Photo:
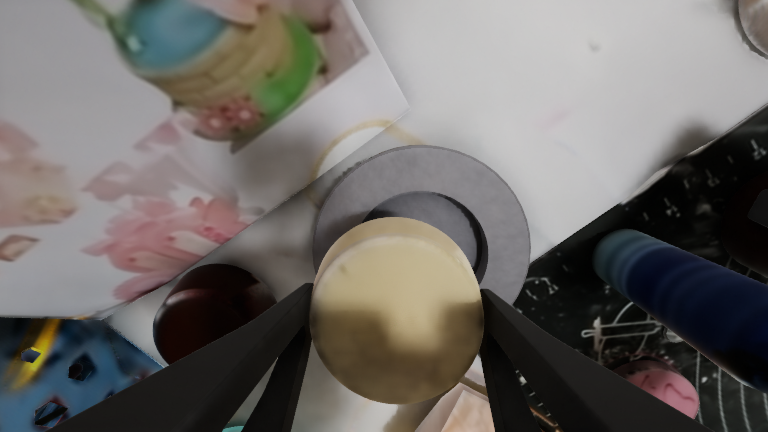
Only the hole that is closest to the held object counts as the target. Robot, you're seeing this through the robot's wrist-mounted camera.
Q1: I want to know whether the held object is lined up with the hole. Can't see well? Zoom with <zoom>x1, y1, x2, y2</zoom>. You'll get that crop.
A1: <zoom>210, 110, 520, 420</zoom>
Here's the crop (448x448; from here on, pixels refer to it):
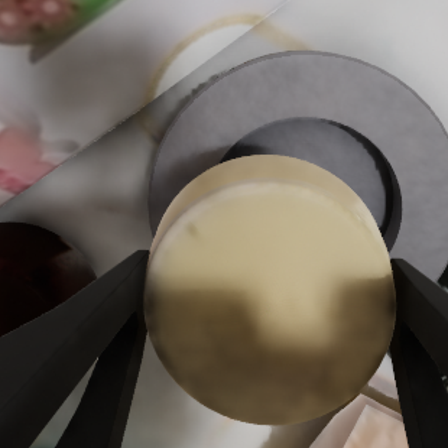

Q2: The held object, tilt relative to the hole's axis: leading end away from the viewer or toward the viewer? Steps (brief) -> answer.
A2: If it were straight, the held object would be seen about 27° from end-on
It's seen about 17° from end-on
Its tail end leans 27 - 17 = 10° toward the viewer, so its leading end points away from the viewer
Answer: away

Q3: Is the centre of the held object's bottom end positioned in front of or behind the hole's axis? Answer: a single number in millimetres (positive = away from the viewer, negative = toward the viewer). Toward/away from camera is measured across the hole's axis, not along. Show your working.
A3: Leading end at (267, 269), hole at (303, 212)
Gap along the axis ≈ 34.2 mm
Pushed straight in, it lands at (268, 223)
Its miss has a component of 8.7 px away from the viewer
Scale that way ≈ 2.7 px/mm
Offset = 8.7 / 2.7 = 3.2 mm
Answer: +3.2

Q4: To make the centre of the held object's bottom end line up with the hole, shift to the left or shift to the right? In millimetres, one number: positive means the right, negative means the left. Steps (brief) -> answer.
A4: Leading end at (267, 269), hole at (303, 212)
Gap along the axis ≈ 34.2 mm
Pushed straight in, it lands at (268, 223)
Its miss has a component of 35.7 px to the left
Scale that way ≈ 2.87 px/mm
Offset = 35.7 / 2.87 = 12.4 mm
Answer: +12.4
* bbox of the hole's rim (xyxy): [206, 117, 401, 298]
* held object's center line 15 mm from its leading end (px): (267, 288)
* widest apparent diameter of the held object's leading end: 236 px
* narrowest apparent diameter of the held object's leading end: 225 px
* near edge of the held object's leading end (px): (257, 153)
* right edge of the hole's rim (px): (402, 204)
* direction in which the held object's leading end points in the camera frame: [0.04, -0.05, 1.00]
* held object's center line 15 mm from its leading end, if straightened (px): (267, 298)
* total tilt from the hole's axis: 10 deg
